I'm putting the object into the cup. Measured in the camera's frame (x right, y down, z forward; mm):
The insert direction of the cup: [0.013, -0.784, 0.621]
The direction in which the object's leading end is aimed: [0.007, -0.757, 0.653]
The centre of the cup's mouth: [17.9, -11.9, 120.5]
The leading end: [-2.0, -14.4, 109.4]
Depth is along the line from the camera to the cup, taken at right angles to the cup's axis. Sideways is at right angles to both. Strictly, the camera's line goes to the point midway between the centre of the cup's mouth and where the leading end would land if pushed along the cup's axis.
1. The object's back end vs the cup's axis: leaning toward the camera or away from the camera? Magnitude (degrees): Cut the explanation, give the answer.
toward, 2°

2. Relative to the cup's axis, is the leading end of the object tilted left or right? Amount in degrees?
left, 1°

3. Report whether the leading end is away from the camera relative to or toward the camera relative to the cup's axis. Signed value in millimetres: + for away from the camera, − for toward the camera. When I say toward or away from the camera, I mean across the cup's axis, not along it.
-11.9

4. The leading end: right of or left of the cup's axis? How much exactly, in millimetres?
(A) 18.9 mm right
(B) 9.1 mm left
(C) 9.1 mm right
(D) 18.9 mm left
D
